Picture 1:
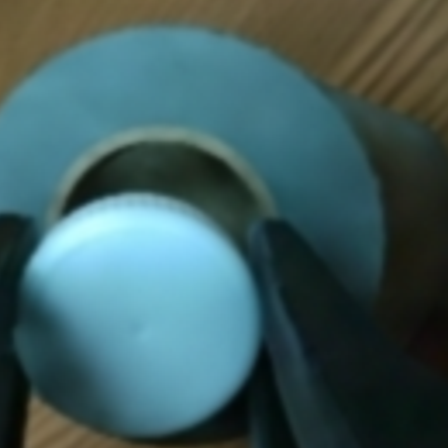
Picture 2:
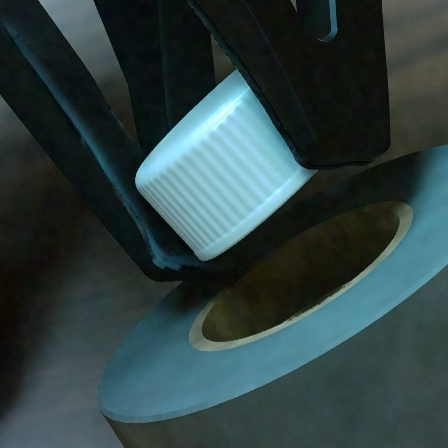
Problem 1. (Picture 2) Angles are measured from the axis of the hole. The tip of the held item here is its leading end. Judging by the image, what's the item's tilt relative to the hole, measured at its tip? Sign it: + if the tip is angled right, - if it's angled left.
12°
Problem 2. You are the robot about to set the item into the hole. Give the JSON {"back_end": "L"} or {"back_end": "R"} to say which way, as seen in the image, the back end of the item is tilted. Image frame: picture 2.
{"back_end": "L"}
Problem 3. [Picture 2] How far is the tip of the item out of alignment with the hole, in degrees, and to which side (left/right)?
12 degrees, right
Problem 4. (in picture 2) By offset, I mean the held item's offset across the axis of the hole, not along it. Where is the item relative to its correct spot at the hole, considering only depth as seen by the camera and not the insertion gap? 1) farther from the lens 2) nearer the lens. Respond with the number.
1
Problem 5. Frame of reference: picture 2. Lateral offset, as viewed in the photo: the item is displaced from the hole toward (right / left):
Right
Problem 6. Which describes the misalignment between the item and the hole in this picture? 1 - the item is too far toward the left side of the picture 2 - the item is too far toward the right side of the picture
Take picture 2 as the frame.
2
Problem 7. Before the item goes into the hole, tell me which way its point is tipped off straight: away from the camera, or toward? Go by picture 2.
Toward
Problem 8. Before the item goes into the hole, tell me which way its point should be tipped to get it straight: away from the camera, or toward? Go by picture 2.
Away
